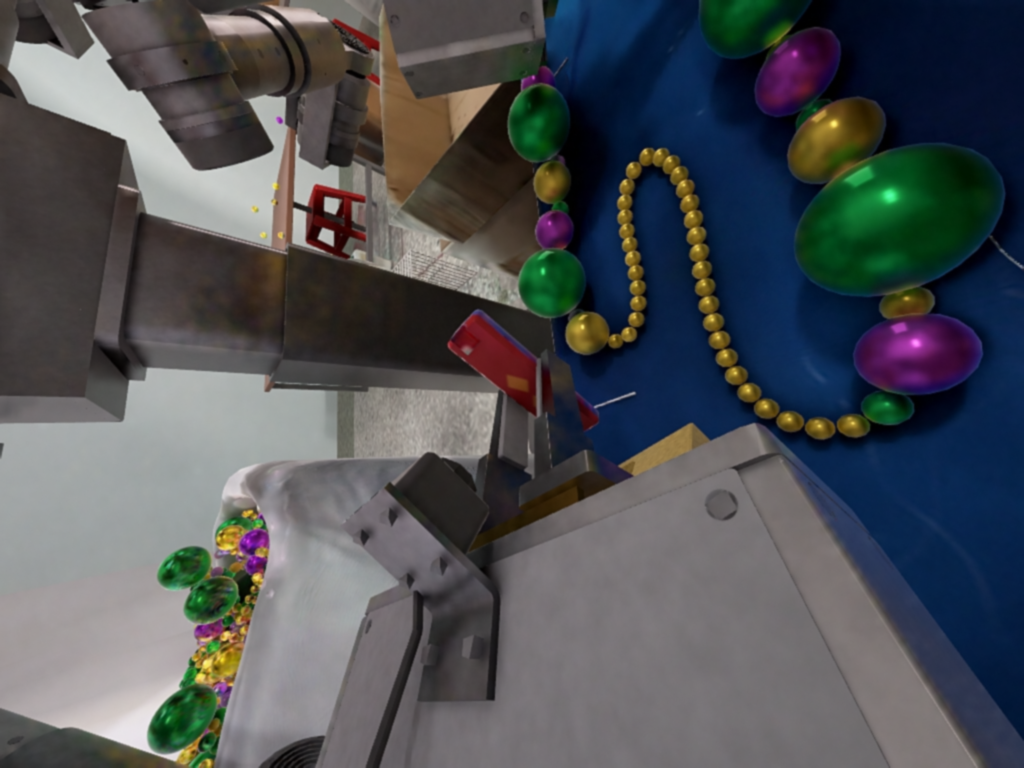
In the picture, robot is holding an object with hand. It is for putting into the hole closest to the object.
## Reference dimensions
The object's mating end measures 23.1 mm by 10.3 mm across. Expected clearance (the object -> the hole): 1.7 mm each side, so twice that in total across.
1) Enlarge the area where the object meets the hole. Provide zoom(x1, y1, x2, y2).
zoom(480, 270, 760, 550)
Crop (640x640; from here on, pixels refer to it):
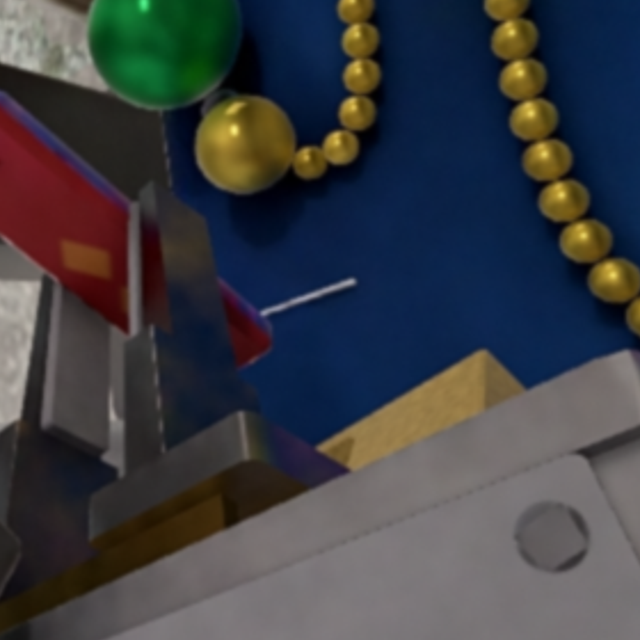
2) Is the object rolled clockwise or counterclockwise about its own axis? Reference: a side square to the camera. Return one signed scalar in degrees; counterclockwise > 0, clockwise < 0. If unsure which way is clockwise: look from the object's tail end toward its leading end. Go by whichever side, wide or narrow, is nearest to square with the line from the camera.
-31.9
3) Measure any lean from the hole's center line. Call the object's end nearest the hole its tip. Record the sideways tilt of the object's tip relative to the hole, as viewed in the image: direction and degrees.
Right, 6.0°
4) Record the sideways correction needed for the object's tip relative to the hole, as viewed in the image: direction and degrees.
Left, 6.0°
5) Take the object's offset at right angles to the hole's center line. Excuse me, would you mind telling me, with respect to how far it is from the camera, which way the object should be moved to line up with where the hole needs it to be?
Nearer the camera
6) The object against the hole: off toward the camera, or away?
away
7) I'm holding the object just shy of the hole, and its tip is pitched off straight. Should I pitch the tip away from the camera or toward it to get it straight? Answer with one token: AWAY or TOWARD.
TOWARD
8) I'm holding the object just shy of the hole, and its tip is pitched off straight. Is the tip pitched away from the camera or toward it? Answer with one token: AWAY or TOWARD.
AWAY
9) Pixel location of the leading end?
(237, 362)
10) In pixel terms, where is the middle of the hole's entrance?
(303, 478)
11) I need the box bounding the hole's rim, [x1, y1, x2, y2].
[251, 432, 357, 523]
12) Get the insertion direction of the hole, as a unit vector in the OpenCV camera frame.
[0.69, 0.72, -0.07]
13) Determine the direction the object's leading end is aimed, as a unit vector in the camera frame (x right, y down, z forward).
[0.75, 0.61, 0.27]
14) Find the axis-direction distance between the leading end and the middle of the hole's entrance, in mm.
25.9 mm
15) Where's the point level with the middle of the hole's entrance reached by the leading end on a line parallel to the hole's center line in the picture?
(318, 446)
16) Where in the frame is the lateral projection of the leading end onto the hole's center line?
(218, 389)
